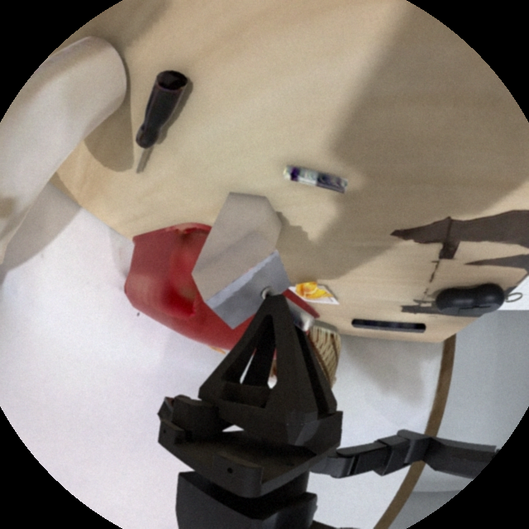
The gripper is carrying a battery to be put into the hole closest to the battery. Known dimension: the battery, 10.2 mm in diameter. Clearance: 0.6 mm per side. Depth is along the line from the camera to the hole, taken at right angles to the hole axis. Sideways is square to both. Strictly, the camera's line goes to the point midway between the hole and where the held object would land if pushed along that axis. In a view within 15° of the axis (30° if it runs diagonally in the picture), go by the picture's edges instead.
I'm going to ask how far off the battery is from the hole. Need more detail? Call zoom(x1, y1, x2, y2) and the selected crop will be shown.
zoom(220, 250, 320, 350)
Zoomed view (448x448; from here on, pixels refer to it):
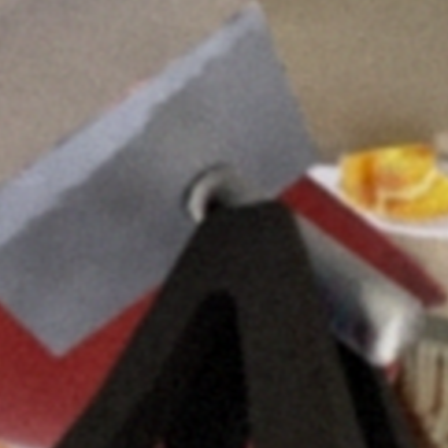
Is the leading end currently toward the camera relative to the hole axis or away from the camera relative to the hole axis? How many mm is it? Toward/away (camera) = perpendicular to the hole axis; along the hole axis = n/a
toward, 0.4 mm
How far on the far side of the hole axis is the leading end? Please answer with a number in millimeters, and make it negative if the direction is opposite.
-0.4
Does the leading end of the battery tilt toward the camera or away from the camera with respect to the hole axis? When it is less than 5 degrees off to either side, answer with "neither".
away
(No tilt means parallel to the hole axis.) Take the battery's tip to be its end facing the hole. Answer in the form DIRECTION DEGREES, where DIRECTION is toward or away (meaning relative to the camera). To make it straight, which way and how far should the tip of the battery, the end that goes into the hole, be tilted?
toward 7
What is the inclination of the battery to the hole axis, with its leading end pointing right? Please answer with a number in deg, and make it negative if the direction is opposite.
-8
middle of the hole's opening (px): (210, 192)
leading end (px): (211, 192)
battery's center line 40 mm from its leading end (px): (379, 319)
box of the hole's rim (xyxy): [180, 164, 239, 220]
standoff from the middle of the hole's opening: 0.4 mm
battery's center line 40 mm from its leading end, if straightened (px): (362, 359)
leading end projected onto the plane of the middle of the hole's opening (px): (210, 190)
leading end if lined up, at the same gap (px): (211, 194)
